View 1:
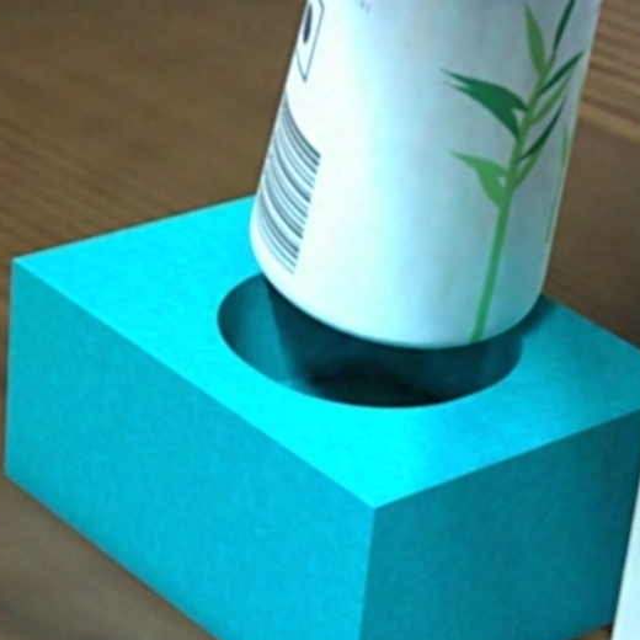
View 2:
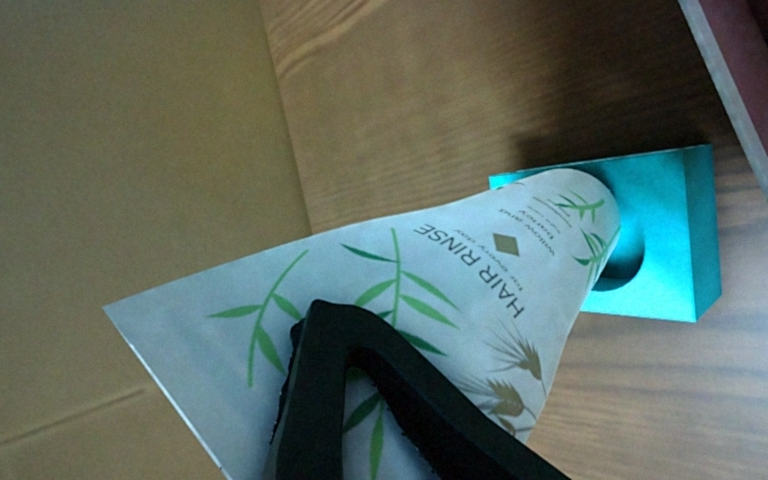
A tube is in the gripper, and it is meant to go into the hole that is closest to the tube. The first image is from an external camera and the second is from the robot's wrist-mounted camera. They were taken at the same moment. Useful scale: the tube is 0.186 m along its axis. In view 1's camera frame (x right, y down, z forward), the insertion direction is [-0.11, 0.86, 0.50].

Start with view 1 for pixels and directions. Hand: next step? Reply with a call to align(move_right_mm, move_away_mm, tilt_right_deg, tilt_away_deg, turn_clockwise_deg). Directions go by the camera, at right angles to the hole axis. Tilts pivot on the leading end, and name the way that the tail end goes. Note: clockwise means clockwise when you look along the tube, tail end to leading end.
align(-2.8, -11.4, -5, 10, 0)
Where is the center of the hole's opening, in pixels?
(370, 328)
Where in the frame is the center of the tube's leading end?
(395, 258)
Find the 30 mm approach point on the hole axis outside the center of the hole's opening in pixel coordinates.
(390, 159)
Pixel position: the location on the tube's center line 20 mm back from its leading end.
(419, 158)
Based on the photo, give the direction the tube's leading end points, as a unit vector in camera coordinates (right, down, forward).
[-0.19, 0.74, 0.64]
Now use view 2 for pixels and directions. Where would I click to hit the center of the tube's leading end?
(563, 221)
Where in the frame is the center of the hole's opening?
(586, 239)
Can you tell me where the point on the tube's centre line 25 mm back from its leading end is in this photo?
(546, 233)
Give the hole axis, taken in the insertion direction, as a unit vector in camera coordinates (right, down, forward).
[0.73, -0.19, 0.65]
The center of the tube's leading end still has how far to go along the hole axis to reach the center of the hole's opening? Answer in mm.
8 mm
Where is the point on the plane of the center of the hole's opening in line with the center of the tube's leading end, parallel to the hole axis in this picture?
(571, 218)
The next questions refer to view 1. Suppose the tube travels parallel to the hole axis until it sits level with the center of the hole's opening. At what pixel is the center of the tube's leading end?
(391, 299)
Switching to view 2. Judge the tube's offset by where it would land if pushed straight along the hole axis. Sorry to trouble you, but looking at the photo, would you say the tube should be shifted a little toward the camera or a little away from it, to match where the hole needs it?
toward
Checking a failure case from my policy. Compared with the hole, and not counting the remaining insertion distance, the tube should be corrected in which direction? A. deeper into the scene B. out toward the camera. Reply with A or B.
B
